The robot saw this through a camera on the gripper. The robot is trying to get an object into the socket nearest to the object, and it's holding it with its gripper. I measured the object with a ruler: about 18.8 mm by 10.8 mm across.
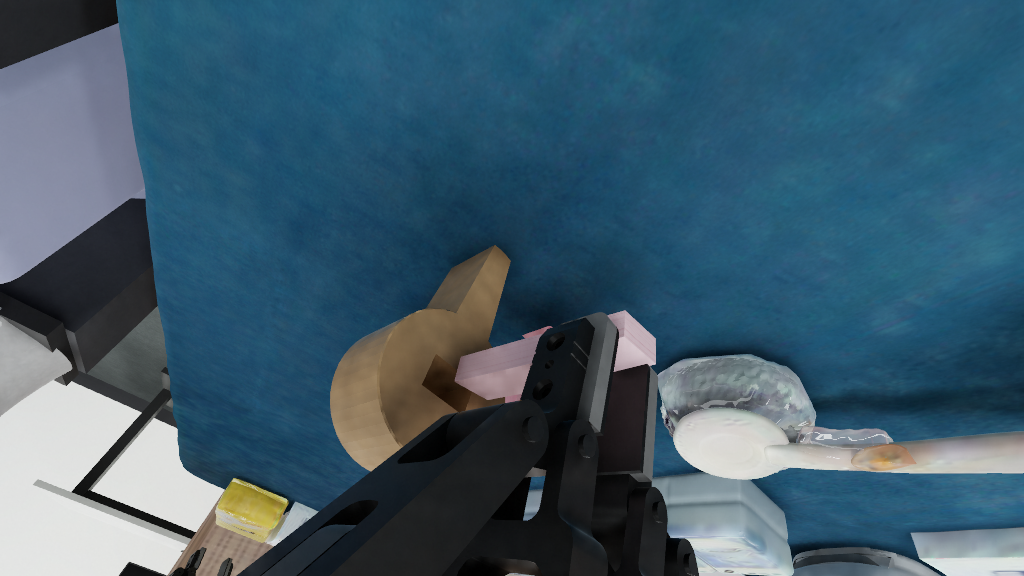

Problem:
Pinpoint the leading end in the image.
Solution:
(474, 378)
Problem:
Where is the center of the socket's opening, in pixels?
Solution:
(449, 384)
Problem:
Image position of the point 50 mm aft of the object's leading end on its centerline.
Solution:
(573, 355)
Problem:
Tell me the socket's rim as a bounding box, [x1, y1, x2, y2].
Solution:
[421, 353, 474, 415]
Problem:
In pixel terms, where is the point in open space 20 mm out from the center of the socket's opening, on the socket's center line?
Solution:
(484, 374)
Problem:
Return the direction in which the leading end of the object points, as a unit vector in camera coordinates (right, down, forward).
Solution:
[-0.73, 0.28, 0.62]
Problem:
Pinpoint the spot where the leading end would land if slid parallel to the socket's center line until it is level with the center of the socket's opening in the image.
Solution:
(469, 379)
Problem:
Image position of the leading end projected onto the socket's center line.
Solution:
(454, 383)
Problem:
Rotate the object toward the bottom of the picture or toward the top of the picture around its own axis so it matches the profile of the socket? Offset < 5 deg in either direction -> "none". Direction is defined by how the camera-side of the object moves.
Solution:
Up
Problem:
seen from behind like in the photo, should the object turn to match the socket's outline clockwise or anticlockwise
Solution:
clockwise
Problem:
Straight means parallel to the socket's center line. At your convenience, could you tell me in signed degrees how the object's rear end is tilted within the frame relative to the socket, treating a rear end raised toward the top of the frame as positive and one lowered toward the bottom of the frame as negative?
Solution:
-2.1°
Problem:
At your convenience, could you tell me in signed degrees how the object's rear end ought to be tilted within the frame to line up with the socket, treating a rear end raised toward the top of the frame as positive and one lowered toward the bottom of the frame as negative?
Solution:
+2.1°
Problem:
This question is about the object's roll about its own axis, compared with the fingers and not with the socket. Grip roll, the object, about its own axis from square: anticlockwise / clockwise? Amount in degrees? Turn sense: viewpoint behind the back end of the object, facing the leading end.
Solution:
Anticlockwise, 10.1 deg
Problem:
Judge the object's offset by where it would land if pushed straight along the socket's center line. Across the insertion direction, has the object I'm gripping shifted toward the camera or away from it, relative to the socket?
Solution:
It has shifted away from the camera.
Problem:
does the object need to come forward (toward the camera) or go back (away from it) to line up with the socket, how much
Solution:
forward, 11 mm
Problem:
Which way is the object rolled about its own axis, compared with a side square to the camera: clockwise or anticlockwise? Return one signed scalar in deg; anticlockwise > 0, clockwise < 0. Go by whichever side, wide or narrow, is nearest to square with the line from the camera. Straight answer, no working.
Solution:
-33.3
